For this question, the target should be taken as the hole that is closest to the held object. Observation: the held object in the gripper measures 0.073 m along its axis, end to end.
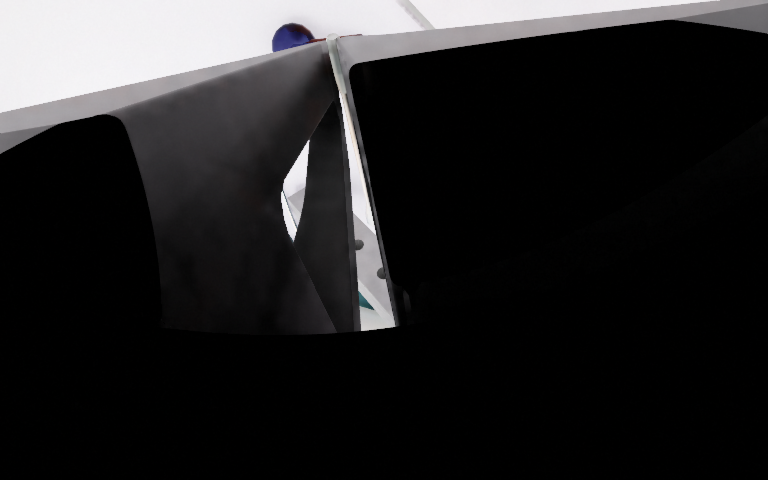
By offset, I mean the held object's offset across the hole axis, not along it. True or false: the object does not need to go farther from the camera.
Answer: True
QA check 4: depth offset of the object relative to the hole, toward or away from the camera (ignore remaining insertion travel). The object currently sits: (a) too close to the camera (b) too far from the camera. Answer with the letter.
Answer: b
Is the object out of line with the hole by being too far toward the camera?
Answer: No
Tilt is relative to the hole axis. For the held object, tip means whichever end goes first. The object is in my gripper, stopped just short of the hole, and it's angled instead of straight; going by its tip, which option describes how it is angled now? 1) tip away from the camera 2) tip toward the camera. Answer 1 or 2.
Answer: 1
